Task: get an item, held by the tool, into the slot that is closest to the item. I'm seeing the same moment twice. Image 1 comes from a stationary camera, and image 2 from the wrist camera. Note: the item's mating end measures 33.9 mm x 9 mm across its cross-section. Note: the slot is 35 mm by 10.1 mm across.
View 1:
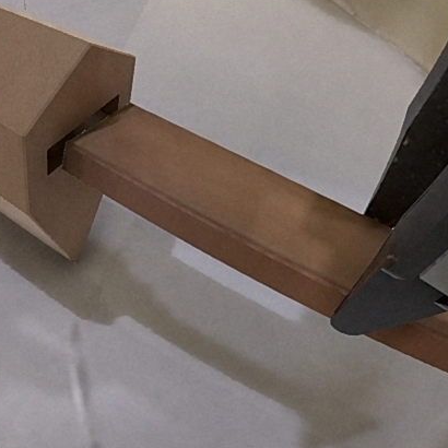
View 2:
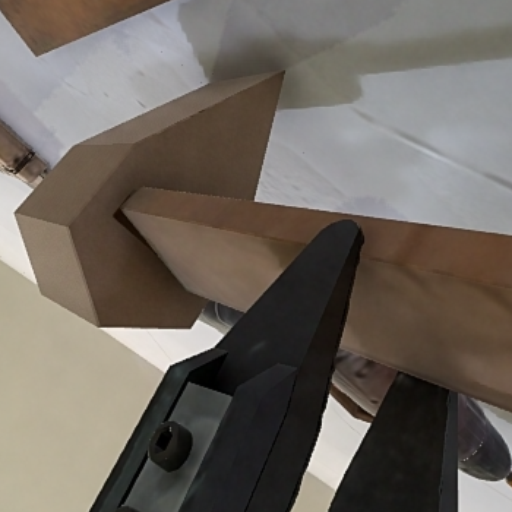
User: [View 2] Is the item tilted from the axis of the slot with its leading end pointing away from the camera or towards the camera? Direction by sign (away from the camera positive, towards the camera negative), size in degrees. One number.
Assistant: -1
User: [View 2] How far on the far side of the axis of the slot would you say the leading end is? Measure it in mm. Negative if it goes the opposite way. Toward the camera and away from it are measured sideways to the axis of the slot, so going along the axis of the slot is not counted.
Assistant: -1.6
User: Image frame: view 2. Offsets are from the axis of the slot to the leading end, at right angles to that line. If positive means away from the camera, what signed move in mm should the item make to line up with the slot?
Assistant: +1.6 mm
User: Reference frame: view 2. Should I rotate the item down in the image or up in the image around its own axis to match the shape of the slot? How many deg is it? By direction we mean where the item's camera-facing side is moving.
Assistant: 9° down
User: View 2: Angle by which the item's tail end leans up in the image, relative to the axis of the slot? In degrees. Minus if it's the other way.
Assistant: -1
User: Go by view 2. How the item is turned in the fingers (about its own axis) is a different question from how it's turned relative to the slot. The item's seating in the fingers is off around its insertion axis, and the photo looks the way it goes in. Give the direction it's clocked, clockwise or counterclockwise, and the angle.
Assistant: clockwise, 9°
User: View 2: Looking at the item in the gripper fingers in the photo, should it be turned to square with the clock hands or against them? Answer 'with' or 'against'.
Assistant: against
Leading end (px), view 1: (96, 131)
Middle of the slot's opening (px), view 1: (85, 132)
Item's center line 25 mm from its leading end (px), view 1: (169, 170)
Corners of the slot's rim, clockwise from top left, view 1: (46, 149), (119, 93), (116, 118), (47, 176)
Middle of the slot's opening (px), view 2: (163, 238)
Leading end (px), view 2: (163, 239)
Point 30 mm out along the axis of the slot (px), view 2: (219, 251)
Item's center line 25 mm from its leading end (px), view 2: (210, 251)
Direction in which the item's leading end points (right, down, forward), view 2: [-0.63, 0.04, 0.78]
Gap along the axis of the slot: 2.8 mm
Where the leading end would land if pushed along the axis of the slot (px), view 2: (159, 238)
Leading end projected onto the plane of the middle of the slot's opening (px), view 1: (88, 127)
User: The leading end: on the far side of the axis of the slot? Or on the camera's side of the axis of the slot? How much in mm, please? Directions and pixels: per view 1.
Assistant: 0.4 mm to the far side
